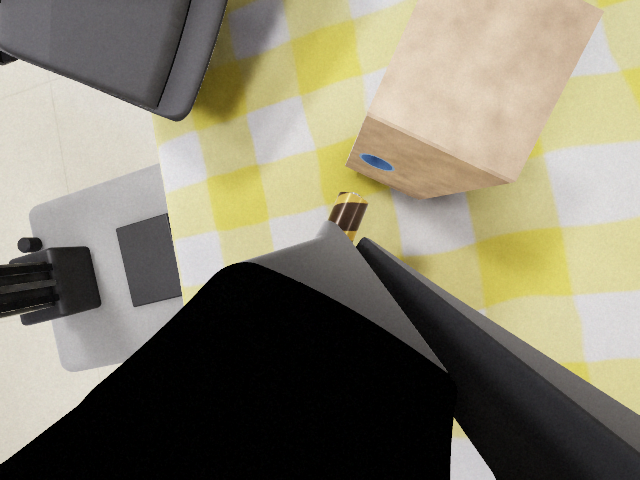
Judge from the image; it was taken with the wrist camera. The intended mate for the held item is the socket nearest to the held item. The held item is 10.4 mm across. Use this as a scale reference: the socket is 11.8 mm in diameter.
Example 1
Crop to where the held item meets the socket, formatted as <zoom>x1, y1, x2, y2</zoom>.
<zoom>290, 100, 430, 240</zoom>
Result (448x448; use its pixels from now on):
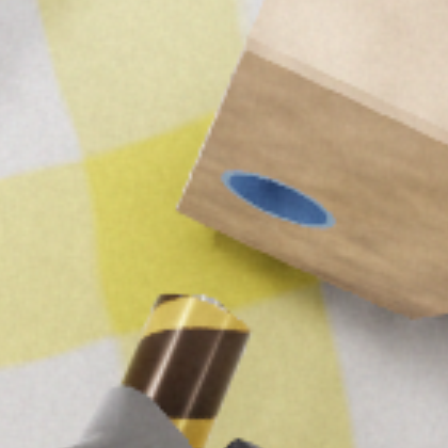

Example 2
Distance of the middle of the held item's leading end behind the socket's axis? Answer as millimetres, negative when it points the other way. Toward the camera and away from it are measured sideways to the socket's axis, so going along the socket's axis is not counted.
-8.0

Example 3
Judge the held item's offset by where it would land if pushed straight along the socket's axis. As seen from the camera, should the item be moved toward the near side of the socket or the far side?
far

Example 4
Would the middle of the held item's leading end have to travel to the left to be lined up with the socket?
No

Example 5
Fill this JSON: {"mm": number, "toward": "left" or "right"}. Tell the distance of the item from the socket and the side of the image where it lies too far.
{"mm": 2.0, "toward": "left"}

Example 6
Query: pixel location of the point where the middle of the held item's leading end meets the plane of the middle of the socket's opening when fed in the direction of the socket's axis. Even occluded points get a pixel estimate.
(269, 172)

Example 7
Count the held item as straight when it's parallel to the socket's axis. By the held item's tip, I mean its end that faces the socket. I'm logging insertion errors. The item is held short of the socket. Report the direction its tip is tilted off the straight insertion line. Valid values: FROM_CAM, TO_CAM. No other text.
FROM_CAM

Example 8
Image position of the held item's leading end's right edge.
(254, 321)

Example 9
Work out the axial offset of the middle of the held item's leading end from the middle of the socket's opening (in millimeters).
14.3

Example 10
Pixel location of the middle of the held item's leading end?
(209, 302)

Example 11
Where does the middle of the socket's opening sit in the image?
(277, 200)

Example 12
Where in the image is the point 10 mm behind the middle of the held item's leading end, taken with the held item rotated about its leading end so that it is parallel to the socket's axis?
(167, 391)

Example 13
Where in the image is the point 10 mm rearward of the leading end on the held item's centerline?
(172, 392)

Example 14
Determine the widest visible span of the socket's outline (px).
107

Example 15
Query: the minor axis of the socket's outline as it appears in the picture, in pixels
30
